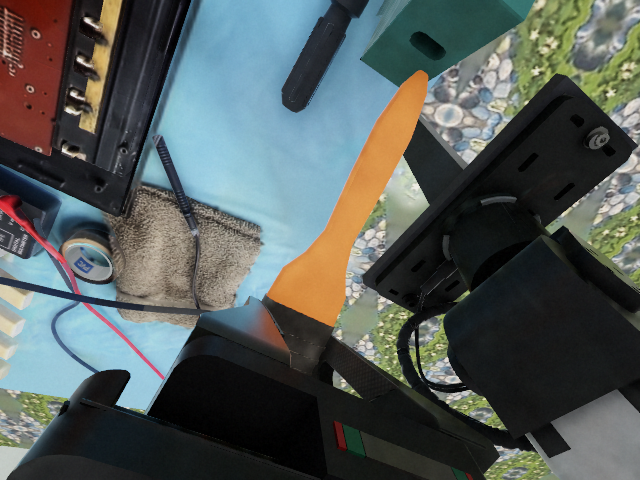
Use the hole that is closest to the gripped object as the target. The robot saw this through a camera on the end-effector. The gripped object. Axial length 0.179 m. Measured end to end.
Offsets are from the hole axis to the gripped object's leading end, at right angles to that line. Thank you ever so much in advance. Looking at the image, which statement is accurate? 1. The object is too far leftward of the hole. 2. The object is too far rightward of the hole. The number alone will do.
2
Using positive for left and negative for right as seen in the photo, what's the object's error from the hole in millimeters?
-3.5 mm
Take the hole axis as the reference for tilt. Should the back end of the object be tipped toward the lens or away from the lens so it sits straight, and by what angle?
Away from the lens, 2°
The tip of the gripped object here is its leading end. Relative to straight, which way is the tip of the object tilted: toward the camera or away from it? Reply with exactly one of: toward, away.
away
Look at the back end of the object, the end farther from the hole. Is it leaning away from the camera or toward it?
Toward it
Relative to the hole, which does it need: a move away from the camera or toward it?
toward
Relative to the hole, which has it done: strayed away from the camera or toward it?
away
